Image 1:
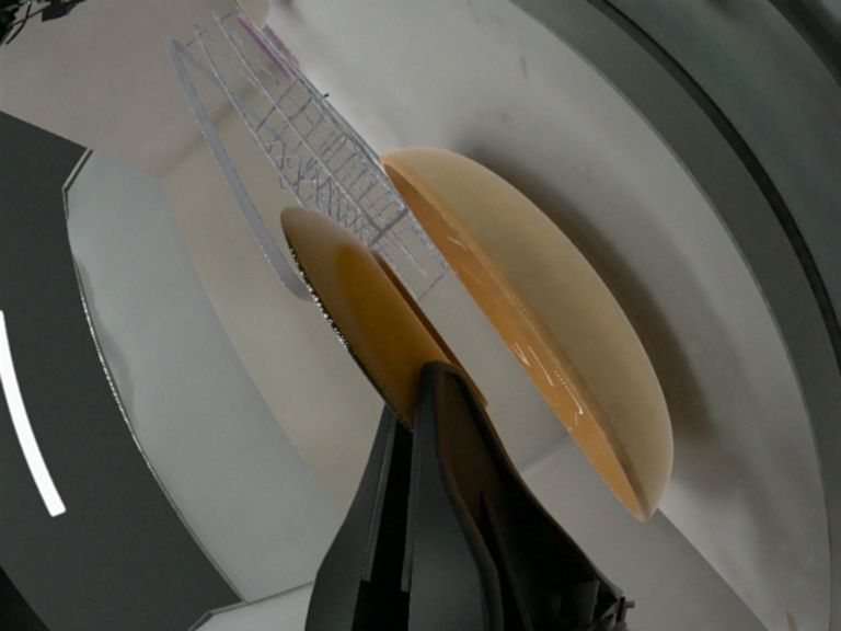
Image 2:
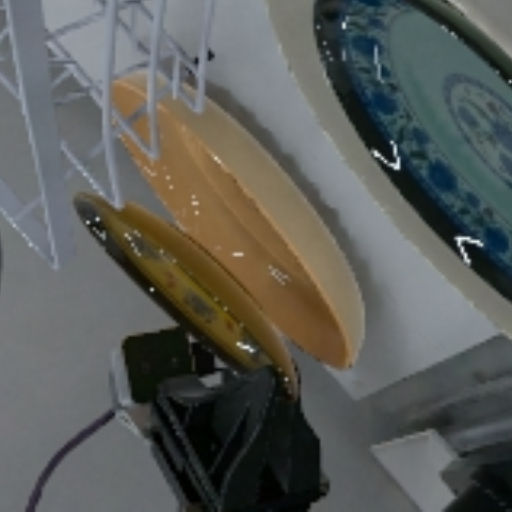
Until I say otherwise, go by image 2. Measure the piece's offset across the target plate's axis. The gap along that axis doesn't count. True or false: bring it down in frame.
False
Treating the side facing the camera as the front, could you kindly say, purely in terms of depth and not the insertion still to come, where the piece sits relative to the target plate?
In front of it
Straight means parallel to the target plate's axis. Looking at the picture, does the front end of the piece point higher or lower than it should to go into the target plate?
higher
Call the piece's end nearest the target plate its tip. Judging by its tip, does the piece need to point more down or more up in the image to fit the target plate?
down
